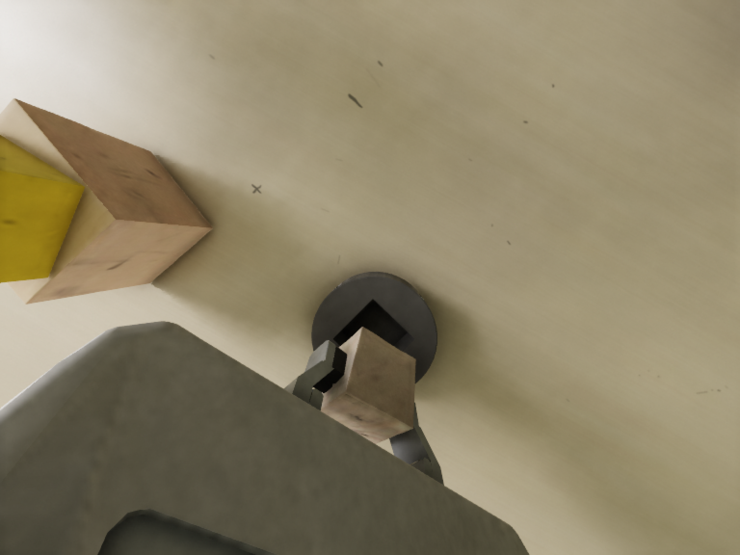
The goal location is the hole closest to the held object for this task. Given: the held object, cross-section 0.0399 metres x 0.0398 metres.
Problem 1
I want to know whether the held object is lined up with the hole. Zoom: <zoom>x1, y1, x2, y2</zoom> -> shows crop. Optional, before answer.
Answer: <zoom>270, 260, 460, 450</zoom>
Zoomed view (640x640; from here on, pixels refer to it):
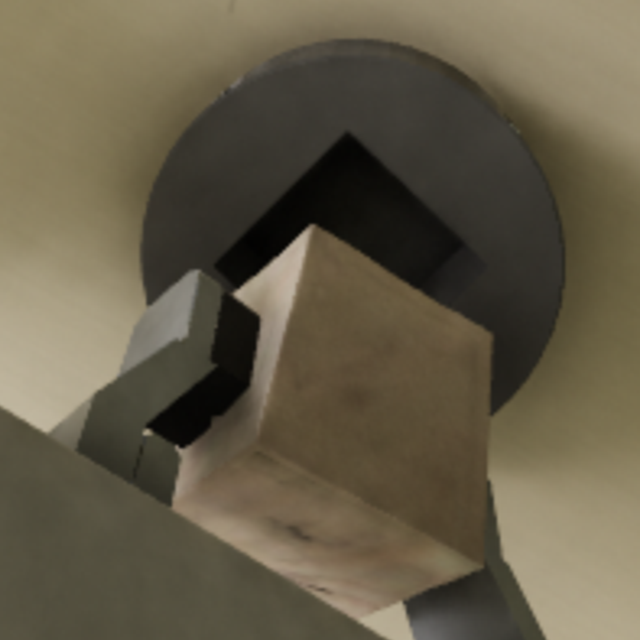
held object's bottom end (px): (340, 328)
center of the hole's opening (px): (349, 266)
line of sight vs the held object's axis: 54°
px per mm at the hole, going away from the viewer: 4.3
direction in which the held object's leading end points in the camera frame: [0.17, -0.58, 0.80]
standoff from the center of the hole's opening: 29.6 mm
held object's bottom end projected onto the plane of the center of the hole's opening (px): (348, 269)

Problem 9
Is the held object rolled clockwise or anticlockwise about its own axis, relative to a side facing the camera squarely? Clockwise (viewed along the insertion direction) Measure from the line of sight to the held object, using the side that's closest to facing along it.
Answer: clockwise

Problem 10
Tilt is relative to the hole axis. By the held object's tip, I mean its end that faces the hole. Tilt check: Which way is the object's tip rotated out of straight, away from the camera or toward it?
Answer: The tip is rotated 29° toward the camera.

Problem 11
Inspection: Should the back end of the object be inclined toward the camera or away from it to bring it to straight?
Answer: The back end should be inclined 29° toward the camera.

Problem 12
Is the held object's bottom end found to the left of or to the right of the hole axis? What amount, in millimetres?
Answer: left, 0.3 mm

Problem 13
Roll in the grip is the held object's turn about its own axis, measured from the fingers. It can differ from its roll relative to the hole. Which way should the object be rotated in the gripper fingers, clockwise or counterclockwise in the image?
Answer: Clockwise

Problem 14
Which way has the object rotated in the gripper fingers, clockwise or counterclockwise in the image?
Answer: Counterclockwise

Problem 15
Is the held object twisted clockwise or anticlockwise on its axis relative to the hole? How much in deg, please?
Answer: anticlockwise, 5°

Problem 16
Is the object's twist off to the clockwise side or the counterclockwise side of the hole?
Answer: counterclockwise
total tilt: 29°
